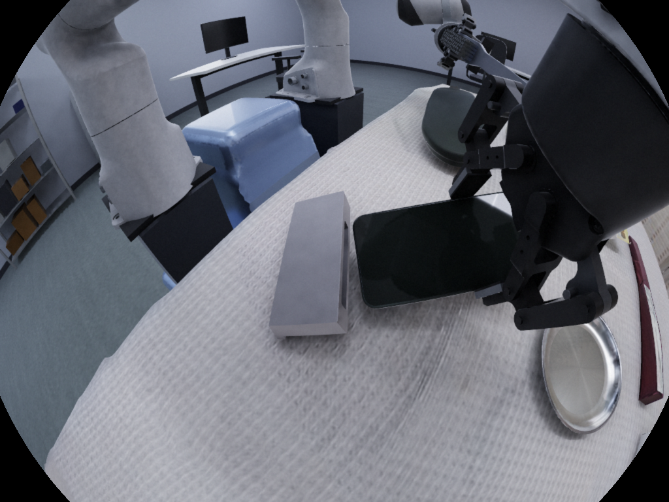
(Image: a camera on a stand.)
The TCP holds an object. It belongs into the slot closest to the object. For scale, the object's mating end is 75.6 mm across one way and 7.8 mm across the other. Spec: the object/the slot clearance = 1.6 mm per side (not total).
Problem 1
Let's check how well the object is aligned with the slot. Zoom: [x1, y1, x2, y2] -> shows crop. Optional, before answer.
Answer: [270, 140, 570, 440]
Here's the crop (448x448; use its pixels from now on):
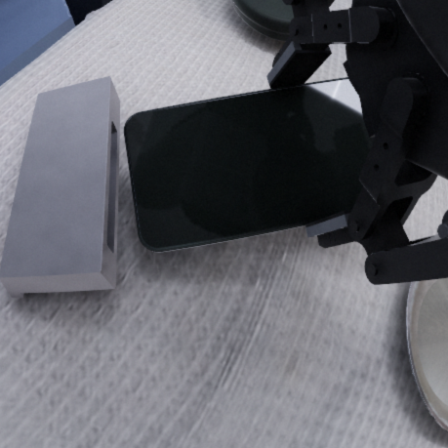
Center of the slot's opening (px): [112, 180]
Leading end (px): [131, 182]
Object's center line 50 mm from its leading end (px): [225, 166]
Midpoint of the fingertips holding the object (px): [301, 153]
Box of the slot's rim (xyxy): [106, 119, 117, 254]
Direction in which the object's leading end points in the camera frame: [-0.97, 0.17, 0.18]
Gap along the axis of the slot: 8 mm
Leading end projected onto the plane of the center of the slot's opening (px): [115, 185]
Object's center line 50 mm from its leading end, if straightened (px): [226, 167]
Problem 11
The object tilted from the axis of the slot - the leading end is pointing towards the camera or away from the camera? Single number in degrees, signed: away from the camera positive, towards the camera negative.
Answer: -6
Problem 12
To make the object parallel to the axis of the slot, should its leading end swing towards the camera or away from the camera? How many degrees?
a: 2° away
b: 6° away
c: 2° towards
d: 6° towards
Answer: b
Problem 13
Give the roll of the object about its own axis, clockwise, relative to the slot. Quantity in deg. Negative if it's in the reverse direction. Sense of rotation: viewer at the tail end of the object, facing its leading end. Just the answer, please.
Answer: -22
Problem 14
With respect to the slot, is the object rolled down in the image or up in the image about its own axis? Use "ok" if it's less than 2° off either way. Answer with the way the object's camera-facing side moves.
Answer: Down
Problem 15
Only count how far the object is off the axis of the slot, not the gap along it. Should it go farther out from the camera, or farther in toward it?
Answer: Farther in toward the camera, 4 mm.
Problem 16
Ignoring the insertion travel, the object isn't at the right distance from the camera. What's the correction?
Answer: Bring it closer to the camera.
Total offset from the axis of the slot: 5 mm
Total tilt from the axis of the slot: 6°
